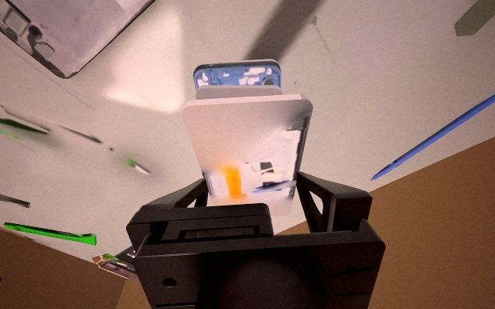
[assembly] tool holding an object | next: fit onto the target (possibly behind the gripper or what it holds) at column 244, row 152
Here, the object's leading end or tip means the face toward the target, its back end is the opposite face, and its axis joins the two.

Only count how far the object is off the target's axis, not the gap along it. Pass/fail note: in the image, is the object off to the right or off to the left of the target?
Off to the right
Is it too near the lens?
Yes
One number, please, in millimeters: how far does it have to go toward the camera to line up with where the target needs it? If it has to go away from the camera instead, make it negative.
-12.6 mm
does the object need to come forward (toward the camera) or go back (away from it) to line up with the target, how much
back, 12.6 mm
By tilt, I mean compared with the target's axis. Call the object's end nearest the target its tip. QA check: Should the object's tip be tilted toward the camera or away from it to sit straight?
The tip should be tilted 7° away from the camera.
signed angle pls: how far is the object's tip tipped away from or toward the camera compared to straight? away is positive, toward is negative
-7°
